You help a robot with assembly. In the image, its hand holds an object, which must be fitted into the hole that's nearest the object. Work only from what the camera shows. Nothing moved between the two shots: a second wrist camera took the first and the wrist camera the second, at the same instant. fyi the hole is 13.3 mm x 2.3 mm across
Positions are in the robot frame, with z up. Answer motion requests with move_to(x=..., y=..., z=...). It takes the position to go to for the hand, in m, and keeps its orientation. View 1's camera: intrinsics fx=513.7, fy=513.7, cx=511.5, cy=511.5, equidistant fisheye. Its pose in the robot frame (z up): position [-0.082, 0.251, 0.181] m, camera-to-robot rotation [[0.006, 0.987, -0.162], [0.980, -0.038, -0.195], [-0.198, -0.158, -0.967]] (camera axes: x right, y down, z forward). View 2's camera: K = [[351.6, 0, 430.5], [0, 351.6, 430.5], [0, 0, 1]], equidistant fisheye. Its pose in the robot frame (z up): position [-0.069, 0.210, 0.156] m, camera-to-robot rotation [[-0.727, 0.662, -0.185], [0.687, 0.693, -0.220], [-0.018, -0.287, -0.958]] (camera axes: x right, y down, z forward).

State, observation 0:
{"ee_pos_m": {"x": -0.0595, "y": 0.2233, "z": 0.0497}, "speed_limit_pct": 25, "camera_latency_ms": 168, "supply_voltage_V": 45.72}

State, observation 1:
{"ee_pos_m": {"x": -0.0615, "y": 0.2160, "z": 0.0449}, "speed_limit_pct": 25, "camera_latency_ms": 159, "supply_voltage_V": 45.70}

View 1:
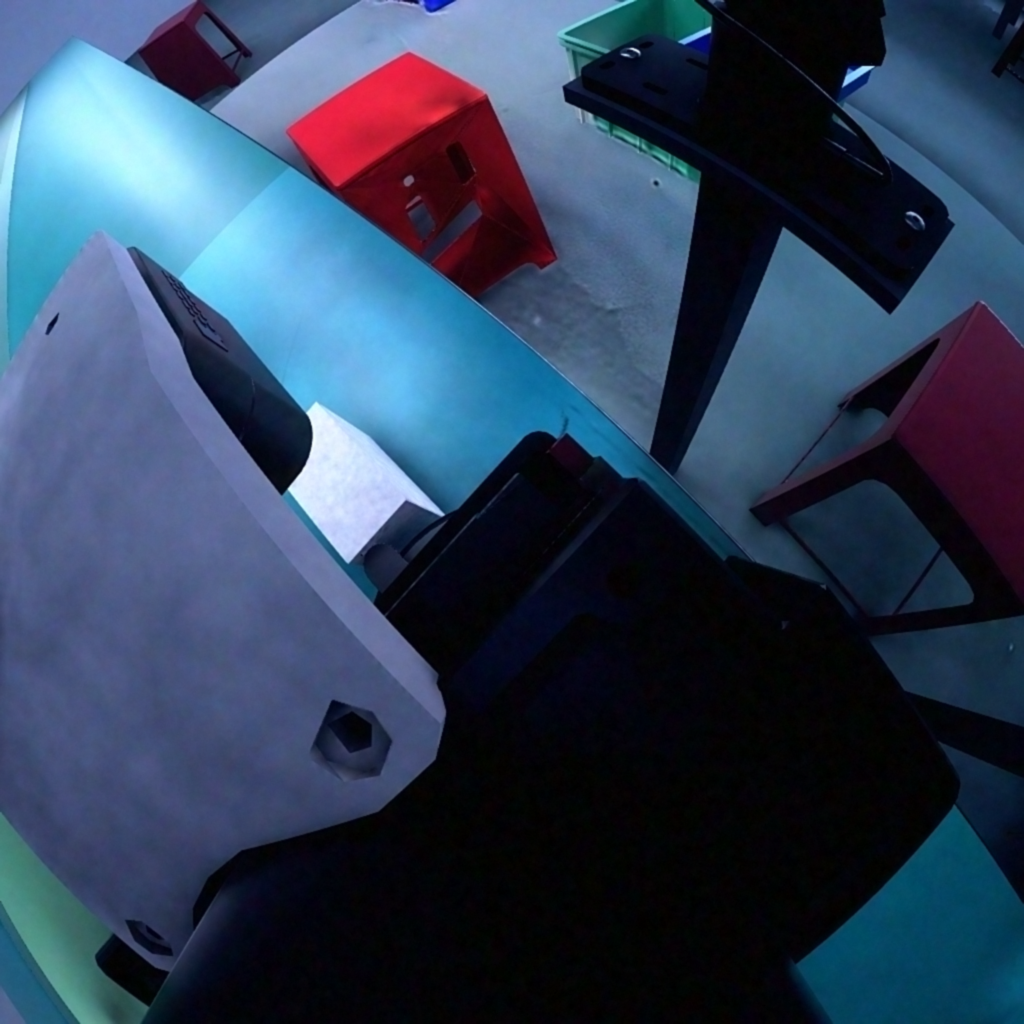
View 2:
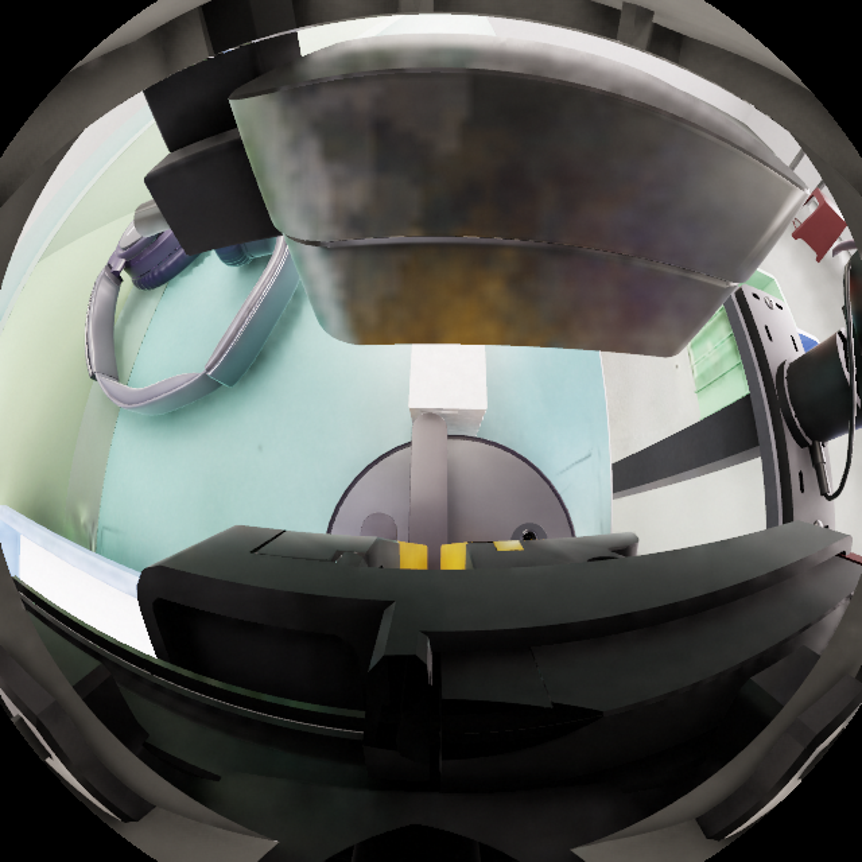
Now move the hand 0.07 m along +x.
move_to(x=0.0085, y=0.2160, z=0.0449)

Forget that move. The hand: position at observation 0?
{"x": -0.0595, "y": 0.2233, "z": 0.0497}

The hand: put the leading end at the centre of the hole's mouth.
move_to(x=-0.0643, y=0.2180, z=0.0451)
